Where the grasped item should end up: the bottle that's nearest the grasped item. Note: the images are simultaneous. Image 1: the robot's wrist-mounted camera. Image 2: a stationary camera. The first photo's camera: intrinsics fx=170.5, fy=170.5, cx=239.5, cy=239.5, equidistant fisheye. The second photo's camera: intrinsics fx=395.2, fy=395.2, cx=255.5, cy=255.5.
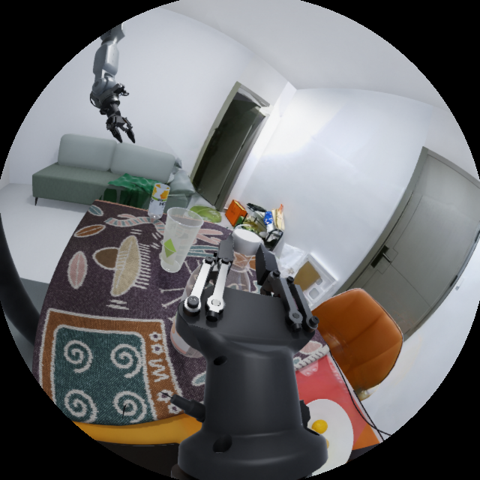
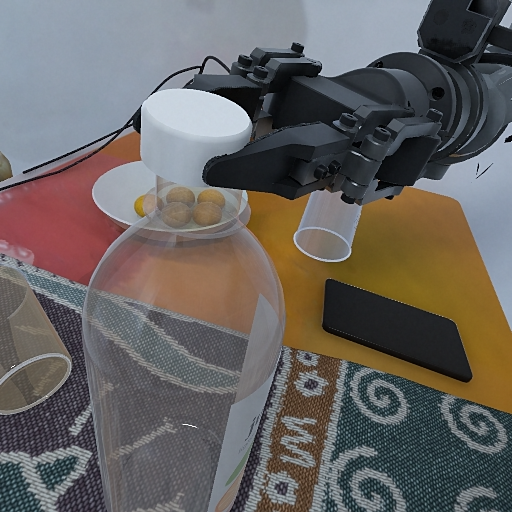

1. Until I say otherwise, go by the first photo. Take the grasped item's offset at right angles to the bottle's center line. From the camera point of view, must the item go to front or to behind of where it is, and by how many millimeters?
To front, 3 mm
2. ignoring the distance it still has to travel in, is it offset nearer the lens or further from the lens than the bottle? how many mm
further from the lens, 3 mm
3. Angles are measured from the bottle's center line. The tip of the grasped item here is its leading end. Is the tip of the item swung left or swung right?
It's swung right.
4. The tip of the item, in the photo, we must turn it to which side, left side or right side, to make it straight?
left
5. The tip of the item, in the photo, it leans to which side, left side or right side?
right
